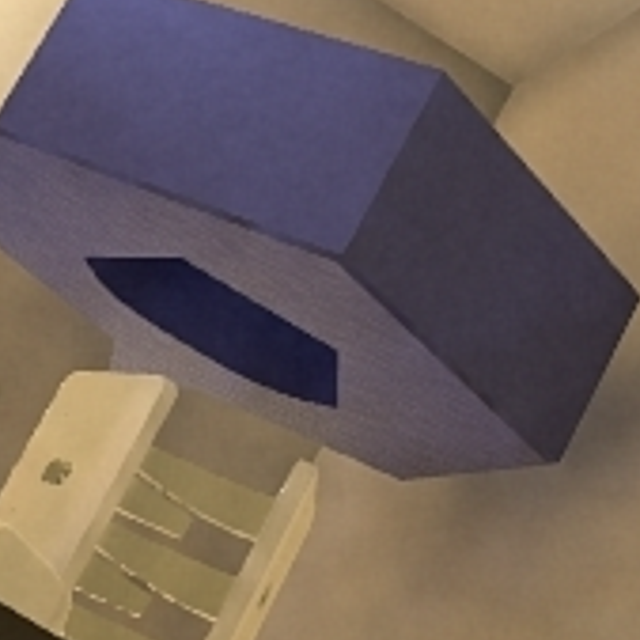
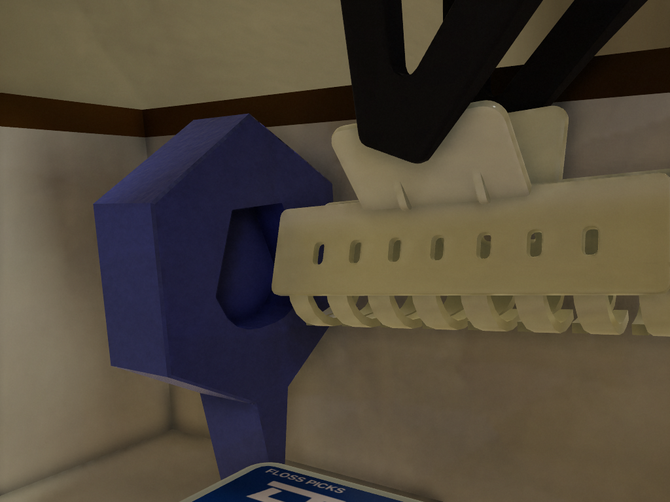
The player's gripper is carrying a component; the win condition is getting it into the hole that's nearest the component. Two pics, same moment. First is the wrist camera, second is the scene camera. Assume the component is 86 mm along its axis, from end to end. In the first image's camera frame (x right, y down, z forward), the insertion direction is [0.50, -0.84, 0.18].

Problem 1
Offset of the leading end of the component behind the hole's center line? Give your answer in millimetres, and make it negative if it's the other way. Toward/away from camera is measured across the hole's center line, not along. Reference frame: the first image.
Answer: 0

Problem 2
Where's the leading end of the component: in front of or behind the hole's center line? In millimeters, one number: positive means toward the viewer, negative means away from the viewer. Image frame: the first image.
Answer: 0

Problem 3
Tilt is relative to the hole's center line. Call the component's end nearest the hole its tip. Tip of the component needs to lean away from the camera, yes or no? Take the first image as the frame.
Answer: No
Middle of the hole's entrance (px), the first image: (220, 327)
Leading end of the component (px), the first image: (204, 435)
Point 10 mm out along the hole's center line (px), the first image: (179, 400)
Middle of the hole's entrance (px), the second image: (262, 266)
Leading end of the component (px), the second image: (309, 264)
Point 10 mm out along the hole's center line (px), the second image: (292, 268)
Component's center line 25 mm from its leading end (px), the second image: (394, 261)
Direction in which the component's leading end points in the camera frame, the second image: [-0.81, 0.04, 0.58]
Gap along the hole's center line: 12 mm
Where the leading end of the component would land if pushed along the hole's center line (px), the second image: (273, 262)
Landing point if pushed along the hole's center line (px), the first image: (253, 345)
